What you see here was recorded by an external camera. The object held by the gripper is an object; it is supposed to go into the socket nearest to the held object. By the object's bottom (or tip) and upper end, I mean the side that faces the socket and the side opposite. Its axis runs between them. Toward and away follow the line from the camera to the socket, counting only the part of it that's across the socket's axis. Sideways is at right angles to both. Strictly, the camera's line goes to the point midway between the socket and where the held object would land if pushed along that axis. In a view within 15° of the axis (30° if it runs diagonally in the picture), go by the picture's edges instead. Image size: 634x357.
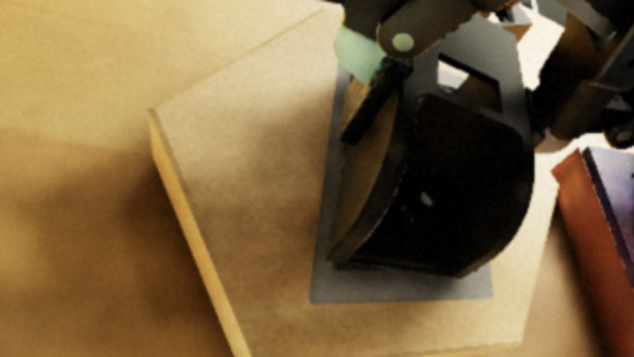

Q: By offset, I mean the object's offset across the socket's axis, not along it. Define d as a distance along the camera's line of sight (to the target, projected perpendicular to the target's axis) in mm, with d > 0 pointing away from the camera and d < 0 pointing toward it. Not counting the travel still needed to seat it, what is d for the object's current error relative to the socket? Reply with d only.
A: -4.1
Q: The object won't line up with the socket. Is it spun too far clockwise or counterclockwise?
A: It's spun 5.3° too far clockwise.
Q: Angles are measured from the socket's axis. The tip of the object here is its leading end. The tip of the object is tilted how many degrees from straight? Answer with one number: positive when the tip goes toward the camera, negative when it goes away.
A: +2.7°
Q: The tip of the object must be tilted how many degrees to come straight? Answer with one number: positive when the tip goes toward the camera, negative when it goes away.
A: -2.7°
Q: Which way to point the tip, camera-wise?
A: Away from the camera.
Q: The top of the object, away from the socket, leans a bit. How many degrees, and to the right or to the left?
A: 3.1° to the right
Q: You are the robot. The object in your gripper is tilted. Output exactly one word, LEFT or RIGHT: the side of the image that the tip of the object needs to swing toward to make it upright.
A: RIGHT
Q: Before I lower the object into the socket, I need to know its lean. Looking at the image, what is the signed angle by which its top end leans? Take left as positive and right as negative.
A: -3.1°
